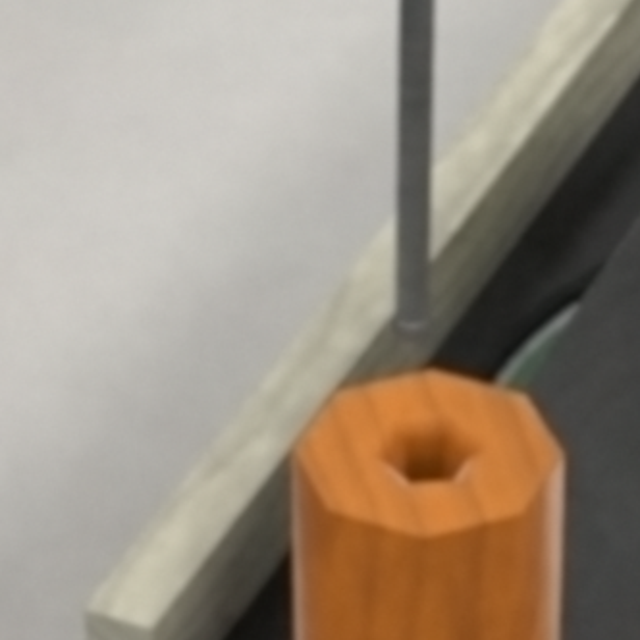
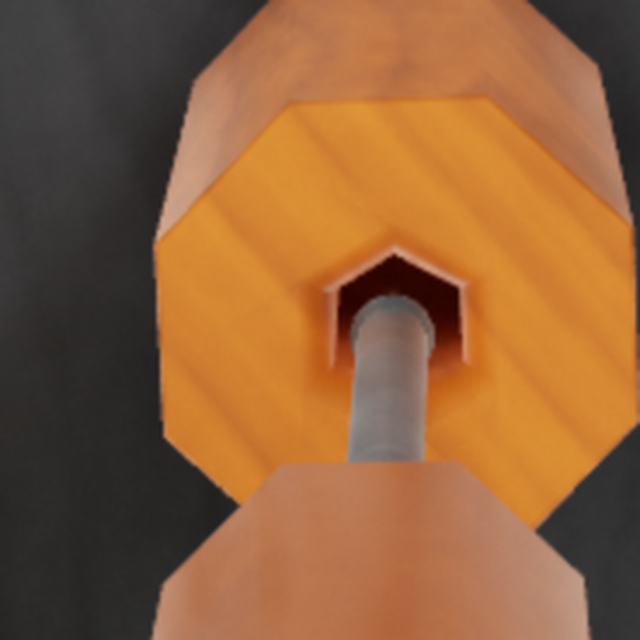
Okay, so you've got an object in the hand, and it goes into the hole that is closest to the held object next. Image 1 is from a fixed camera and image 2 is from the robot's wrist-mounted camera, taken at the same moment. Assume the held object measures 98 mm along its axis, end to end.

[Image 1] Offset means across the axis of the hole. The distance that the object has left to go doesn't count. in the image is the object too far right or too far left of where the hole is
too far left
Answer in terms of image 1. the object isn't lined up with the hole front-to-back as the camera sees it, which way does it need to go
back, away from the camera
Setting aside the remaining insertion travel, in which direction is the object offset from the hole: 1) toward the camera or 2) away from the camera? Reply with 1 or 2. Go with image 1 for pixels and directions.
1
